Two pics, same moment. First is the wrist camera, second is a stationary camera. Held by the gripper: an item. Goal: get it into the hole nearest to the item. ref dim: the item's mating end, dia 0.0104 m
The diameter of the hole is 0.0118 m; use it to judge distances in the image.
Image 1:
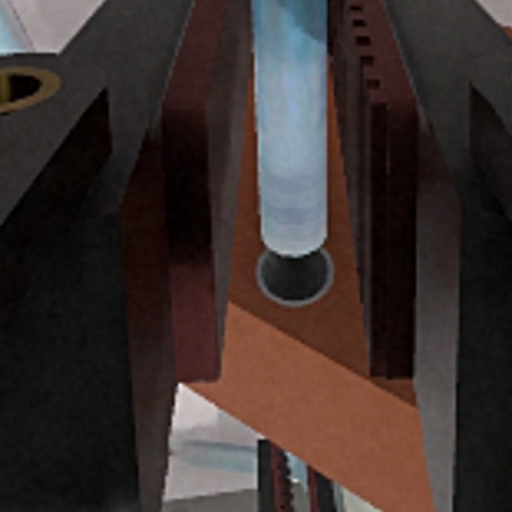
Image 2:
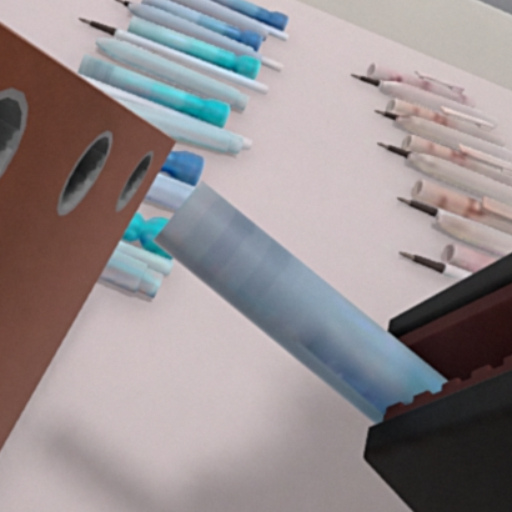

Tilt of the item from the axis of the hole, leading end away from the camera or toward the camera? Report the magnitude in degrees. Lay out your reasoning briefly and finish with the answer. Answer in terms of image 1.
Leading end at (293, 232)
30 mm back along its center line: (290, 75)
If it were straight, that would be at (289, 100)
The difference has a component of 28.3 px away from the camera
At about 4.83 px/mm, that's 28.3 / 4.83 = 5.9 mm
Its rear end leans asin(5.9 / 30) = 11° that way, so its leading end points toward the camera
So: 11° toward
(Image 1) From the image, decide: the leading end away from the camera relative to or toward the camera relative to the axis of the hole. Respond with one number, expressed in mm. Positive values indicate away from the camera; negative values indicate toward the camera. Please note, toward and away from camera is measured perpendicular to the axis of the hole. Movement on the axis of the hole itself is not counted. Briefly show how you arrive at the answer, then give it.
Image 1: leading end at (293, 232), hole at (294, 270)
Image 2: leading end at (177, 210), hole at (85, 173)
Let g be the gap along the axis, d the offset away from image 1's camera, and s the offset to the right in image 1
s ≈ 0.0 mm
In image 1 it looks 5.8 mm out along the axis: 0.57 g + 0.82 d = 5.8
In image 2 it looks 13.1 mm out along the axis: 0.97 g + 0.16 d - 0.2 s = 13.1
Solving: g = 13.9 mm, d = -2.6 mm
So: -2.6
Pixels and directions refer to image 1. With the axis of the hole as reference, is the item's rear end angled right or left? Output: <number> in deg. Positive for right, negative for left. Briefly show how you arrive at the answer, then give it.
Leading end at (293, 232)
30 mm back along its center line: (290, 75)
If it were straight, that would be at (289, 100)
The difference has a component of 1.3 px right
At about 6.83 px/mm, that's 1.3 / 6.83 = 0.2 mm
Its rear end leans asin(0.2 / 30) = 0° that way
So: 0
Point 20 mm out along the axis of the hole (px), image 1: (292, 195)
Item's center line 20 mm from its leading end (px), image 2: (292, 304)
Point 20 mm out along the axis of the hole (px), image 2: (208, 245)
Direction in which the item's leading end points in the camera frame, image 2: [-0.77, -0.63, 0.04]
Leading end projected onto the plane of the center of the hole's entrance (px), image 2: (90, 159)
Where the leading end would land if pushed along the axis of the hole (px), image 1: (295, 283)
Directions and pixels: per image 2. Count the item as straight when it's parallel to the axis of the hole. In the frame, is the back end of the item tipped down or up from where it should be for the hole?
down
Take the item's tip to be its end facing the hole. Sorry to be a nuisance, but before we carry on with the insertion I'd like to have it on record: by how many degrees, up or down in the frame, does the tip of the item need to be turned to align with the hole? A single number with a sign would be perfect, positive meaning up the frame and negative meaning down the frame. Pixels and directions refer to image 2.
-9°
